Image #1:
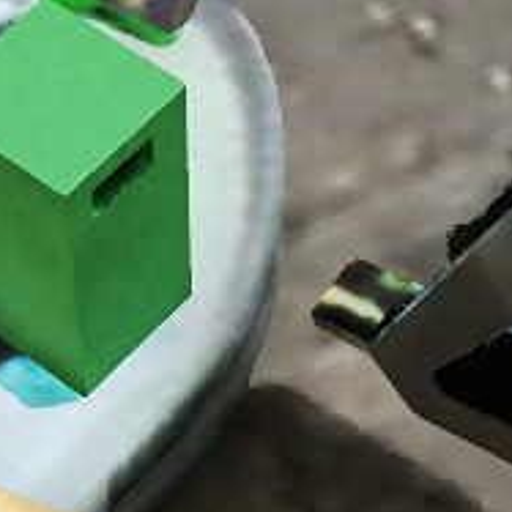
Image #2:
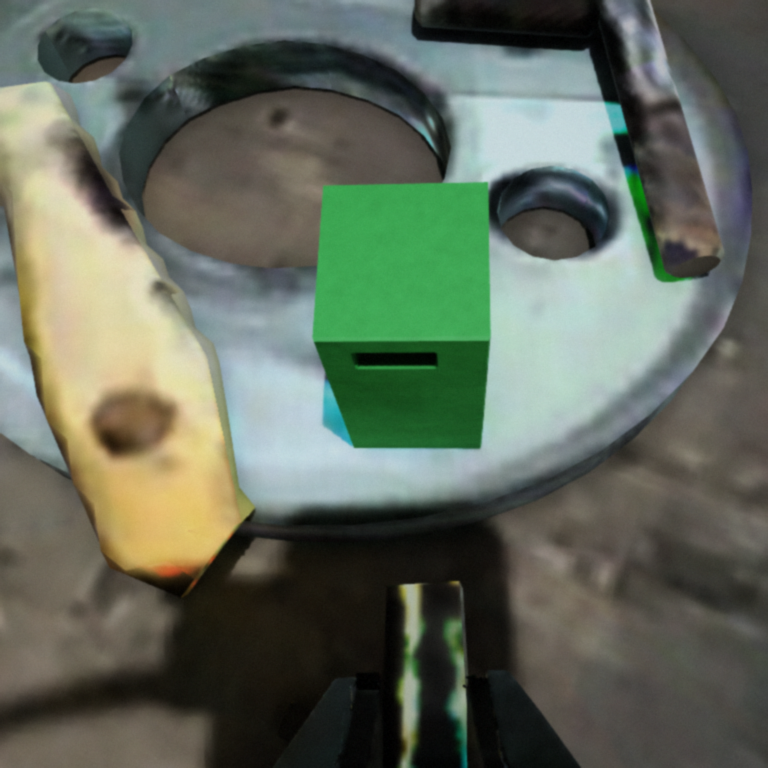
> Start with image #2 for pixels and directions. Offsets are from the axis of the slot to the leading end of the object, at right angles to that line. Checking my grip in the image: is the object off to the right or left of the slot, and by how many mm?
Right, 5 mm
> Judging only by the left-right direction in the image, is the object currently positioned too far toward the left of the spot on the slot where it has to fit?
No
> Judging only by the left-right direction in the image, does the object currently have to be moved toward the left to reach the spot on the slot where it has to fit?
Yes
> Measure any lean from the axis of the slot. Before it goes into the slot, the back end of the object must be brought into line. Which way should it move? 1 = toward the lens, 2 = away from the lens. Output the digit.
2
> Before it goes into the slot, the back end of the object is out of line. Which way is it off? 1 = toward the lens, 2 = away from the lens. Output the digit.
1
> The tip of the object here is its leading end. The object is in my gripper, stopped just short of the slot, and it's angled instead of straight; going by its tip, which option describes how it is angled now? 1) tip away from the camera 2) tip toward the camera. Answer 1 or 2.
1
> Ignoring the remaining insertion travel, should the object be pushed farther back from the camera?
No.
